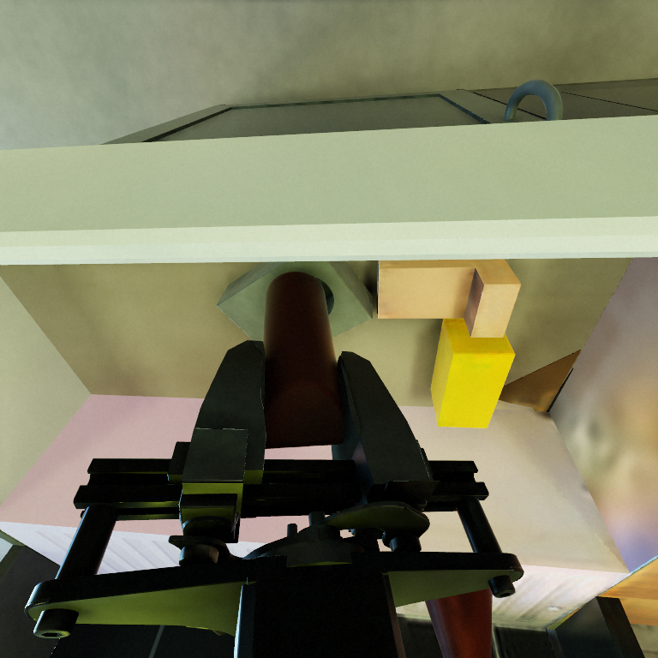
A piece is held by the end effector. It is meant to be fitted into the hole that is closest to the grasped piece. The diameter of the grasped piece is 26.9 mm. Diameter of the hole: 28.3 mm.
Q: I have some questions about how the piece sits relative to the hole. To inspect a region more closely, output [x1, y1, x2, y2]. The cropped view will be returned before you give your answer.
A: [170, 220, 450, 500]
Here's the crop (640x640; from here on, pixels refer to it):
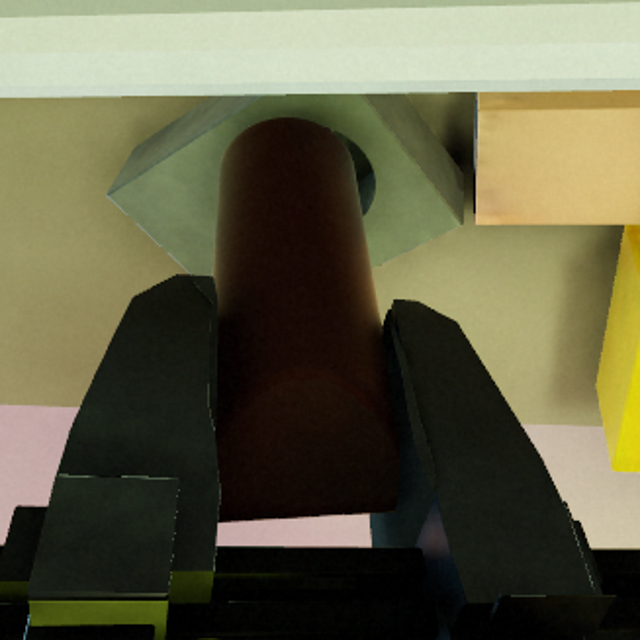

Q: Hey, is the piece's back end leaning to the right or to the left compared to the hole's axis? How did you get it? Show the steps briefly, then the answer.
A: Leading end at (287, 174)
50 mm back along its center line: (297, 360)
If it were straight, that would be at (231, 359)
The difference has a component of 63.5 px to the right
At about 6.67 px/mm, that's 63.5 / 6.67 = 9.5 mm
Its back end leans asin(9.5 / 50) = 11° that way, so its leading end points to the left
Answer: Right

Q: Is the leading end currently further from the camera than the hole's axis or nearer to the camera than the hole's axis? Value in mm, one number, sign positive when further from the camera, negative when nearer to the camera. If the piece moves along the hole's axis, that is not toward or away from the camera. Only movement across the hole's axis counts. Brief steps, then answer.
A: Leading end at (287, 174), hole at (308, 182)
Gap along the axis ≈ 6.0 mm
Pushed straight in, it lands at (292, 158)
Its miss has a component of 18.9 px nearer to the camera
Scale that way ≈ 3.94 px/mm
Offset = 18.9 / 3.94 = 4.8 mm
Answer: -4.8

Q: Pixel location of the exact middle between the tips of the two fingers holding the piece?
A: (295, 339)

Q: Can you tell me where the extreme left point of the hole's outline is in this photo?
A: (243, 163)

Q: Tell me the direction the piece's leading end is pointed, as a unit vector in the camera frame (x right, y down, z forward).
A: [-0.11, -0.64, 0.76]

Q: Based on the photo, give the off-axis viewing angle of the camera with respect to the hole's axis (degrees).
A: 36 degrees
